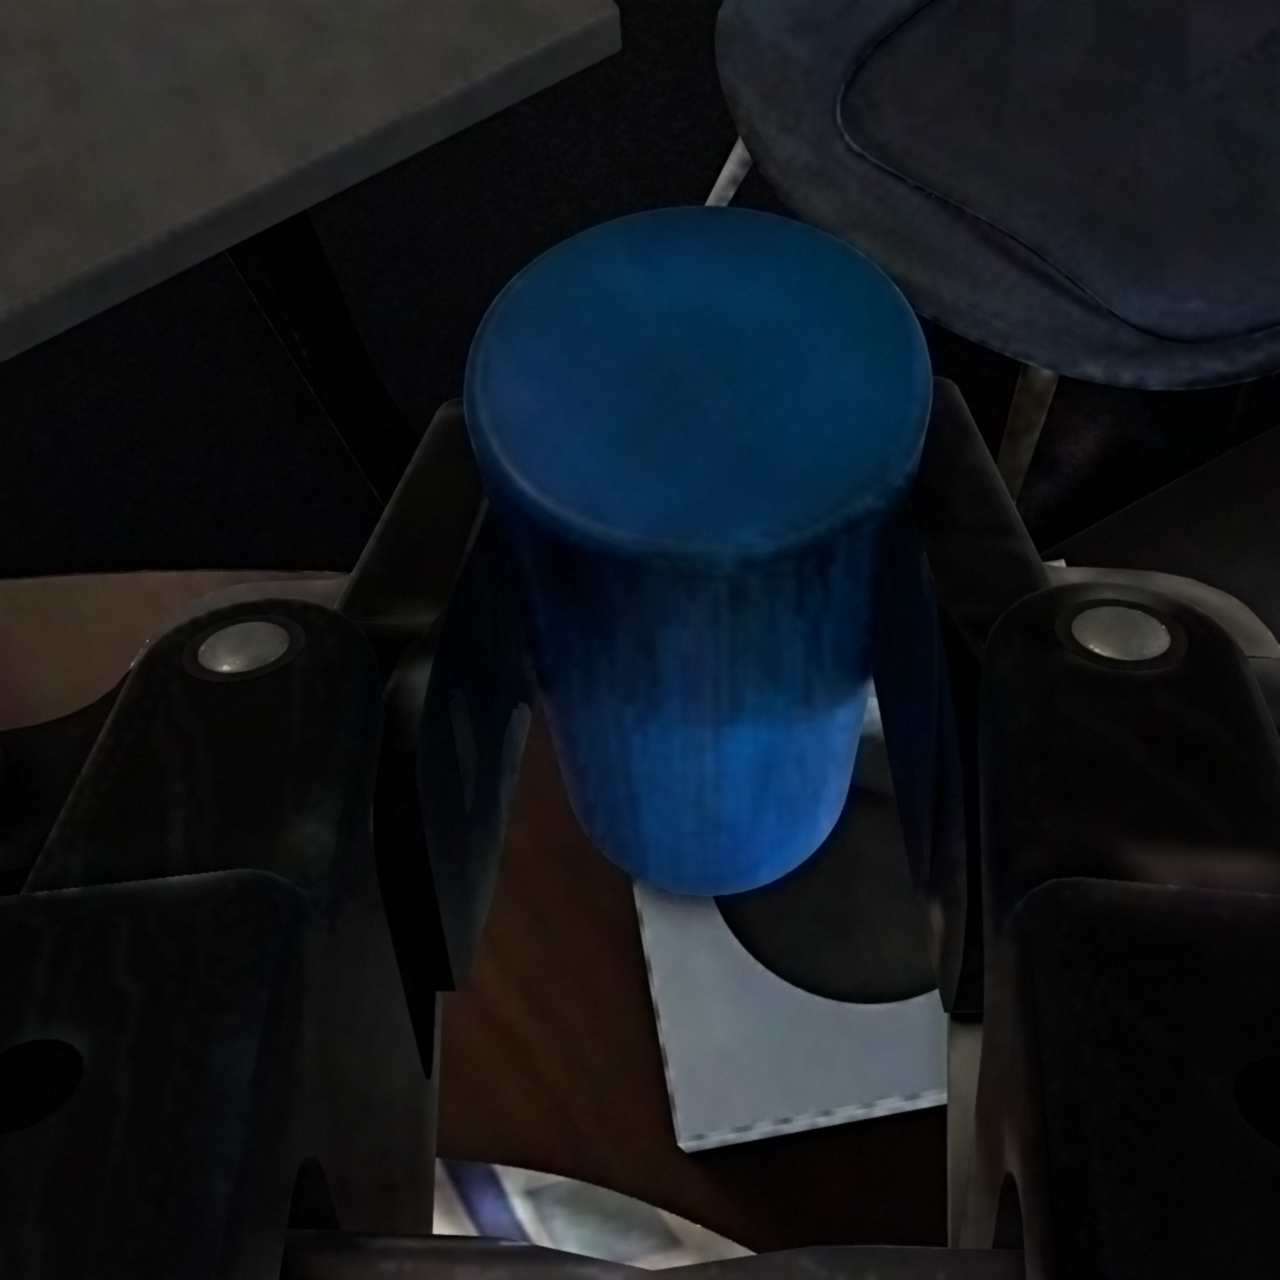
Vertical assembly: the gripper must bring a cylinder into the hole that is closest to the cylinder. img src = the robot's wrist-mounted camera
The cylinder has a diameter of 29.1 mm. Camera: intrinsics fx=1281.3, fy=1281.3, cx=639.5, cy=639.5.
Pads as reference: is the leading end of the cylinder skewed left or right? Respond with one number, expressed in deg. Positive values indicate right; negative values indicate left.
-1
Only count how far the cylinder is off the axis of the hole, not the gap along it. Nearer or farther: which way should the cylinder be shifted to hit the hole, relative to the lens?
Nearer
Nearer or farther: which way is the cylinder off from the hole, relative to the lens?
Farther
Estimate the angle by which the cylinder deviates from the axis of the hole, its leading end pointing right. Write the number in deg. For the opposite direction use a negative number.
2
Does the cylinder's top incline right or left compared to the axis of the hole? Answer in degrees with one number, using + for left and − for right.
2
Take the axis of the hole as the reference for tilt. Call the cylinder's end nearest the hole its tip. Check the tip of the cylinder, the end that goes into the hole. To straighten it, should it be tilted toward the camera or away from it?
Away from it
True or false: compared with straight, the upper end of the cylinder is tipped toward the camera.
False
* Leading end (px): (706, 761)
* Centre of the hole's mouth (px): (858, 842)
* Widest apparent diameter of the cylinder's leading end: 285 px
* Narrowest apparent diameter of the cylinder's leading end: 259 px
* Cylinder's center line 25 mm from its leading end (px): (702, 640)
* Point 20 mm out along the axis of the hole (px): (882, 788)
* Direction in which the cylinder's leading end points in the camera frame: [0.06, 0.49, 0.87]
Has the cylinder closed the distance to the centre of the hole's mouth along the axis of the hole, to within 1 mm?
No
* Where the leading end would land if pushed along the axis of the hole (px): (706, 775)
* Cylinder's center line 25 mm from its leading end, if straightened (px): (705, 673)
